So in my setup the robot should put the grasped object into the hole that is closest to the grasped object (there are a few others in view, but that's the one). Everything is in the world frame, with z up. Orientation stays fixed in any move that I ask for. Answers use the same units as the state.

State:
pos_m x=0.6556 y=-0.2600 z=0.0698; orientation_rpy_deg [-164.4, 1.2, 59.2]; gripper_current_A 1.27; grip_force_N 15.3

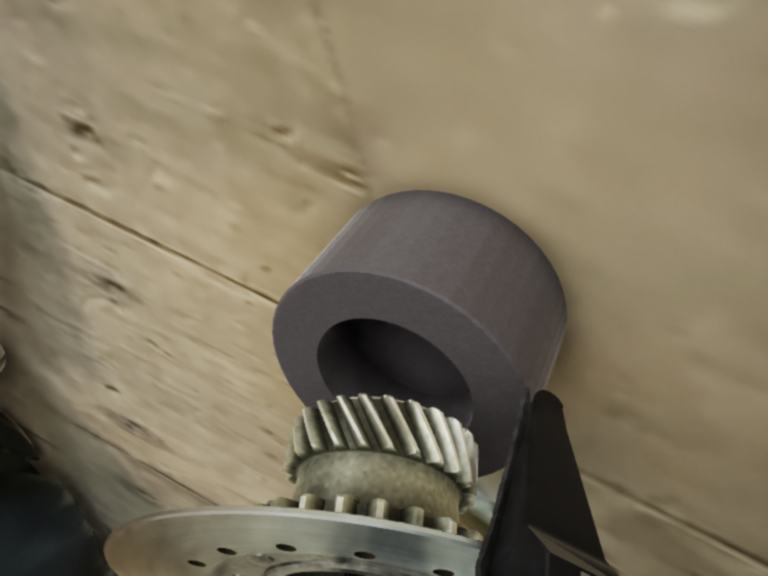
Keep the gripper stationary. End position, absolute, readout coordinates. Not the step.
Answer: x=0.6556 y=-0.2600 z=0.0698
